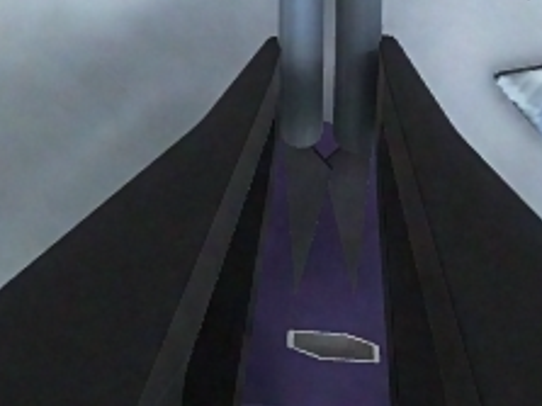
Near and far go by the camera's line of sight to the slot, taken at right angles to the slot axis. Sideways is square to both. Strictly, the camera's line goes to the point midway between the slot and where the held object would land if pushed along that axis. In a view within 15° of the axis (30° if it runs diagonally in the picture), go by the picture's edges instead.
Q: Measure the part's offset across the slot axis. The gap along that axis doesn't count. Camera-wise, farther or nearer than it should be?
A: Farther
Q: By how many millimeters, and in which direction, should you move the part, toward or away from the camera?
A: 3.6 mm toward the camera
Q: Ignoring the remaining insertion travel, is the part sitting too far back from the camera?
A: Yes.
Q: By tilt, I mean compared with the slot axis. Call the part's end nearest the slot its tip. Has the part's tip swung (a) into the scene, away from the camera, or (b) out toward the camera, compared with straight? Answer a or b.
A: b
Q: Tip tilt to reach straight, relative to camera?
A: 3° away from the camera.
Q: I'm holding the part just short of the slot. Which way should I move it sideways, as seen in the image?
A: Right.
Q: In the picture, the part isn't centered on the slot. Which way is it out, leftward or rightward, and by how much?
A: Leftward, 6.0 mm
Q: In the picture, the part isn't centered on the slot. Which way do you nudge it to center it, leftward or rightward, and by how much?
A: Rightward, 6.0 mm
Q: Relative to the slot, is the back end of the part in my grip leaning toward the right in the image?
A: No
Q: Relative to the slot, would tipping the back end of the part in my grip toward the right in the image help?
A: Yes
